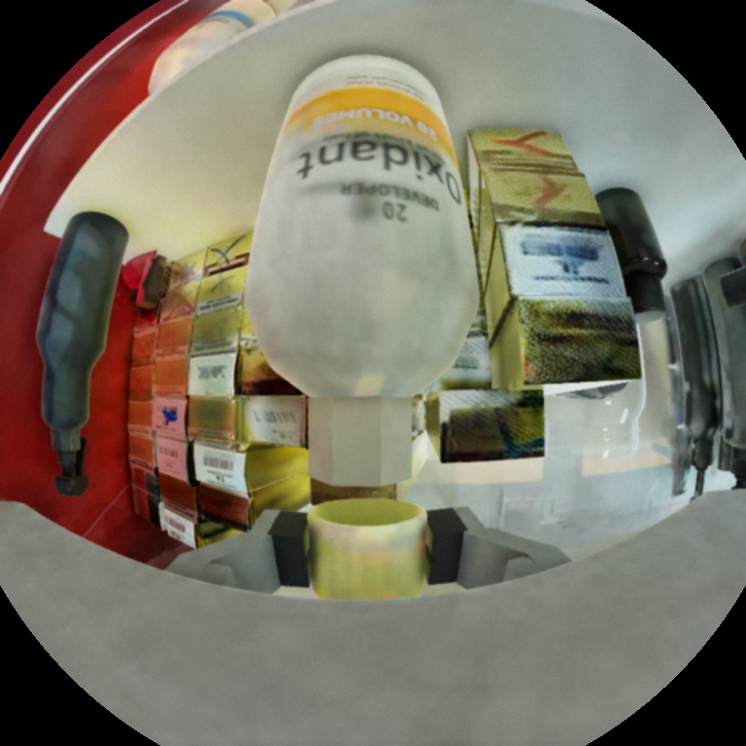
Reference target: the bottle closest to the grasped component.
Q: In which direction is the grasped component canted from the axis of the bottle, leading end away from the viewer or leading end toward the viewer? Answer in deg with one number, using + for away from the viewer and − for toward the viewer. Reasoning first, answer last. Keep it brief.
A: Leading end at (367, 509)
20 mm back along its center line: (367, 571)
If it were straight, that would be at (367, 568)
The difference has a component of 2.6 px toward the viewer
At about 1.63 px/mm, that's 2.6 / 1.63 = 1.6 mm
Its back end leans asin(1.6 / 20) = 5° that way, so its leading end points away from the viewer
=> 5

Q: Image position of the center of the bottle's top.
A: (361, 474)

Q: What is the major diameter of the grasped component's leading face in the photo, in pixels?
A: 120

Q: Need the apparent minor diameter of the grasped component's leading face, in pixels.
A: 31

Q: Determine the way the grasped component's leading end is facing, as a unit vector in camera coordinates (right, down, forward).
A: [-0.01, -0.98, 0.19]

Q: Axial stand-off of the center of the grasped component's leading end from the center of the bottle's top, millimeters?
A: 11.1 mm

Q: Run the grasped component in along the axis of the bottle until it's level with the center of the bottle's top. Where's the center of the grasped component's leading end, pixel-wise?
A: (367, 472)

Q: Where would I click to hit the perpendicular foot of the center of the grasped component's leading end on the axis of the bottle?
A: (361, 512)
